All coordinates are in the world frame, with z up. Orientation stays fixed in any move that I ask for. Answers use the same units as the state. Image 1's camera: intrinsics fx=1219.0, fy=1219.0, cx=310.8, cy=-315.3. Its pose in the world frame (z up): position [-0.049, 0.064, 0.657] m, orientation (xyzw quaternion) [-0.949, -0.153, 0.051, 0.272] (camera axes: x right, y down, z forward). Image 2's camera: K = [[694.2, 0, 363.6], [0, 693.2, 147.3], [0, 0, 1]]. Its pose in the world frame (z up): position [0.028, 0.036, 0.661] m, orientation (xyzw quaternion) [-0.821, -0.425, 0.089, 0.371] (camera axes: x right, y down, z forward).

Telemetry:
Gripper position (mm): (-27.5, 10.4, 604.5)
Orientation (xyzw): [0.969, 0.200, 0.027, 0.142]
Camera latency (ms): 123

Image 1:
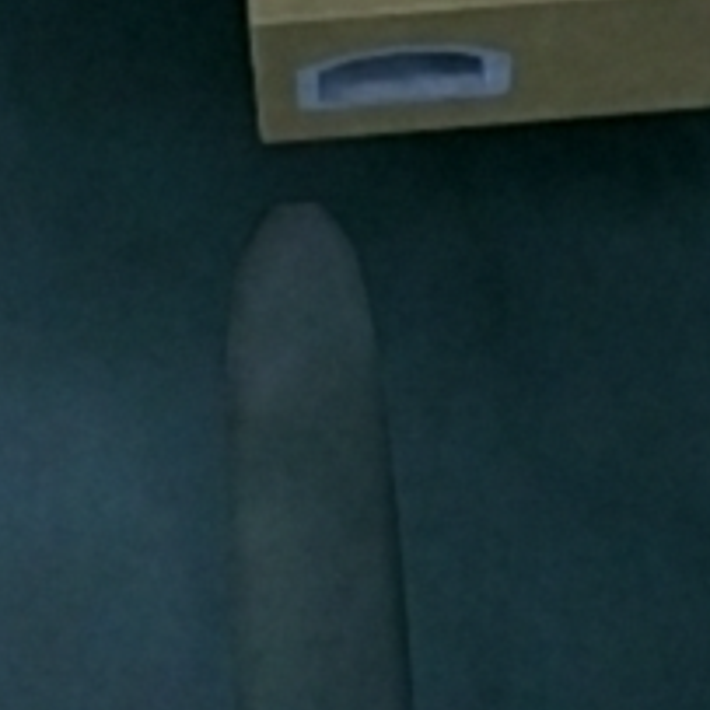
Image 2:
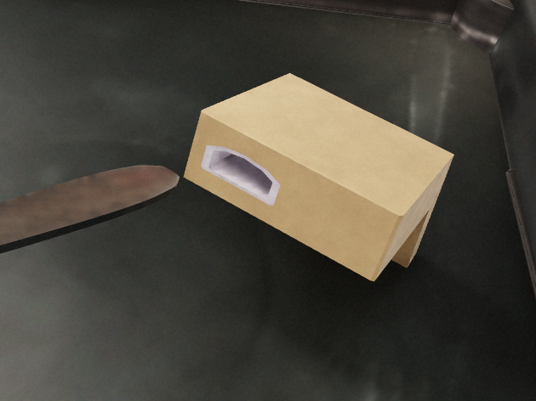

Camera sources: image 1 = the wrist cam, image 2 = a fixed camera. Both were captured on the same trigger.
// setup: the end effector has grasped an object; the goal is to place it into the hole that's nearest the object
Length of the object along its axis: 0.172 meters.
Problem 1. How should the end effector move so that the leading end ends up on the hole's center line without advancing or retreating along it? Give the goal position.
(-18.4, 15.1, 606.4)
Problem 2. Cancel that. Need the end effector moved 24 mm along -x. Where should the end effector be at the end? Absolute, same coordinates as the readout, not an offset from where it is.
(-51.5, 10.4, 604.5)
